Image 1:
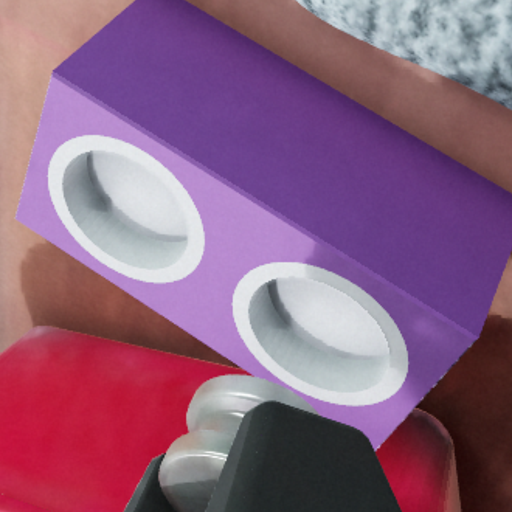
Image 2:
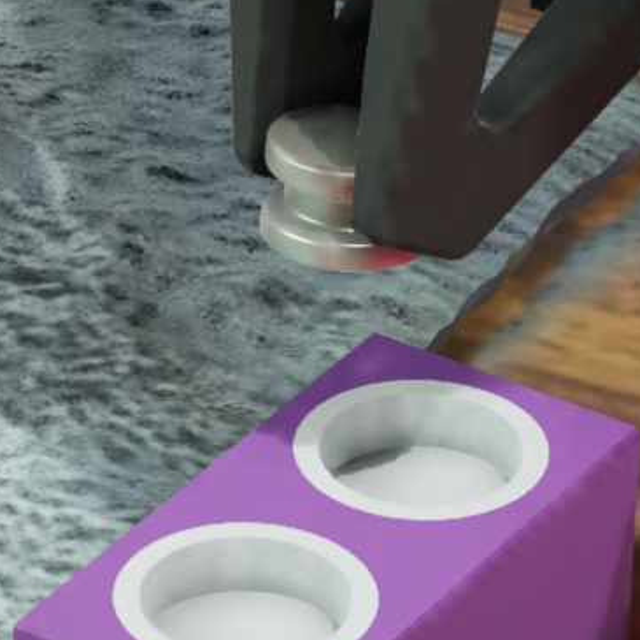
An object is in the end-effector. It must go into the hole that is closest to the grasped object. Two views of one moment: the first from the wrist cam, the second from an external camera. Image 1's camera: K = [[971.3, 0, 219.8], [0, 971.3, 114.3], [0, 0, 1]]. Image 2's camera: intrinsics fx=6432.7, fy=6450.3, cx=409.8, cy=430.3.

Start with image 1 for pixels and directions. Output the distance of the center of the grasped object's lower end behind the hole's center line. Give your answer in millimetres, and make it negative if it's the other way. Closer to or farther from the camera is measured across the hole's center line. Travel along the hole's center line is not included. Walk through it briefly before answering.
Image 1: leading end at (263, 423), hole at (316, 336)
Image 2: leading end at (344, 236), hole at (421, 448)
Let g be the gap along the axis, d the offset away from image 1's camera, and s the offset to the right in image 1
s ≈ -0.6 mm
In image 1 it looks 11.6 mm out along the axis: 0.78 g + 0.63 d = 11.6
In image 2 it looks 20.7 mm out along the axis: 0.84 g - 0.25 d + 0.48 s = 20.7
Solving: g = 22.3 mm, d = -9.2 mm
Final answer: -9.2

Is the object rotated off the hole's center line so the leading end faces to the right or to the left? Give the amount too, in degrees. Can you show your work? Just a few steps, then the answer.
Leading end at (263, 423)
10 mm back along its center line: (232, 499)
If it were straight, that would be at (223, 494)
The difference has a component of 10.2 px to the right
At about 9.58 px/mm, that's 10.2 / 9.58 = 1.1 mm
Its tail end leans asin(1.1 / 10) = 6° that way, so its leading end points to the left
Final answer: Left, 6 degrees

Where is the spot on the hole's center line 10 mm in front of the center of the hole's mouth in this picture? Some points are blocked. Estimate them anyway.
(287, 389)

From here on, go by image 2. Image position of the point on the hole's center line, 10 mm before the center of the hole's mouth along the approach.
(424, 364)

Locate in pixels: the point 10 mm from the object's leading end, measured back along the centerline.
(351, 145)

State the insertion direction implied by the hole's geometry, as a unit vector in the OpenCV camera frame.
[-0.03, 0.84, 0.54]

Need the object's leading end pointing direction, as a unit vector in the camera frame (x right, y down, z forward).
[-0.08, 0.89, 0.46]

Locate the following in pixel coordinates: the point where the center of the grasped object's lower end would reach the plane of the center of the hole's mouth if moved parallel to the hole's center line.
(339, 425)

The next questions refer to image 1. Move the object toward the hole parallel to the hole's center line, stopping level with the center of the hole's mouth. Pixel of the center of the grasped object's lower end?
(334, 295)

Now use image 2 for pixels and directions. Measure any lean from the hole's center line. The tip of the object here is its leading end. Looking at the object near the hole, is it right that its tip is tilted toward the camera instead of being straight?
Yes

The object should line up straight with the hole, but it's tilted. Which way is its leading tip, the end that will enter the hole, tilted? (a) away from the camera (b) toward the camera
b
